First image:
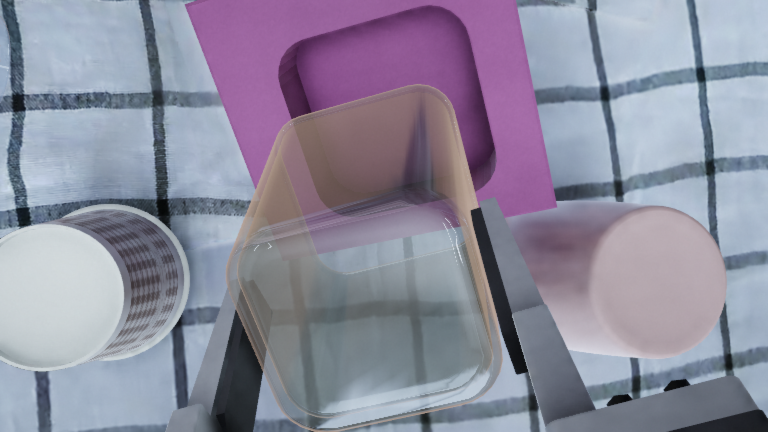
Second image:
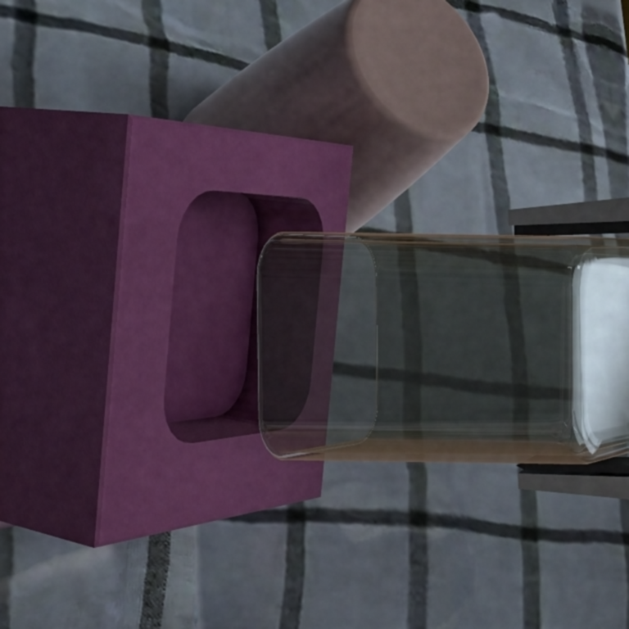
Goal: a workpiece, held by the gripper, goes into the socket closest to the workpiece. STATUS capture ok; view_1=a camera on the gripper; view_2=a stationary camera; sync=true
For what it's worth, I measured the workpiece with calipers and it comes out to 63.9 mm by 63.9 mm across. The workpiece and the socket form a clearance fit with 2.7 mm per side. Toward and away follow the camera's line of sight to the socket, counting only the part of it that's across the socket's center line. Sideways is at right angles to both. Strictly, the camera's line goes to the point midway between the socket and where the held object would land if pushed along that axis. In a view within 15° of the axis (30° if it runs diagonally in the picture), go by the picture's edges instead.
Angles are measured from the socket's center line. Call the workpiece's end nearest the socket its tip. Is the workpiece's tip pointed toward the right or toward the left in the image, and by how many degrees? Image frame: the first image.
Toward the left, 6°
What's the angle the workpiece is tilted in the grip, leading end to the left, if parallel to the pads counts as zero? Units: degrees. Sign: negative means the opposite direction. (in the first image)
0
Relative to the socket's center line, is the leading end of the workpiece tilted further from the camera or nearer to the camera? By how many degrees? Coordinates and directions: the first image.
4 deg further
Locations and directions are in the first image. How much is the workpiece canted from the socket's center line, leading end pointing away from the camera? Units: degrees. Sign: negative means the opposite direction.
+4
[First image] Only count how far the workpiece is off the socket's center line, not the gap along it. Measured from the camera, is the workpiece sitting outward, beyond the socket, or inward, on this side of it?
Outward
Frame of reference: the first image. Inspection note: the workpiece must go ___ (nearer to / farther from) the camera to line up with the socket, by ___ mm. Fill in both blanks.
Nearer to, 20 mm
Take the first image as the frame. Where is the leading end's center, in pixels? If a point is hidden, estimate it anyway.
[379, 186]
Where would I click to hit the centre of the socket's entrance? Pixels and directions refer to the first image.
[387, 119]
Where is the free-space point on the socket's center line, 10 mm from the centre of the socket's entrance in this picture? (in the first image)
[383, 127]
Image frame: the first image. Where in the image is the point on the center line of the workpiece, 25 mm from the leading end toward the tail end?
[377, 213]
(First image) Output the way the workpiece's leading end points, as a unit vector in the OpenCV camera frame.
[0.02, -0.39, 0.92]
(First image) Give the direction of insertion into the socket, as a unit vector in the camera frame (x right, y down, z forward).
[0.14, -0.41, 0.90]
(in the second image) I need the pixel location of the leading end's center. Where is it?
[321, 343]
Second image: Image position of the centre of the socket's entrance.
[248, 316]
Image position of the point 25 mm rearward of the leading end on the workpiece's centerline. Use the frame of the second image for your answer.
[395, 344]
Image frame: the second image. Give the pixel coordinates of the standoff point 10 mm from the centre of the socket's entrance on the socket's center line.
[277, 320]
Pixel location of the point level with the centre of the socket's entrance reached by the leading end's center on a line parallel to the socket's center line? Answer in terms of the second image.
[286, 337]
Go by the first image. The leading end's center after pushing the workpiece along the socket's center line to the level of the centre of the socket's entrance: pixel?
[384, 173]
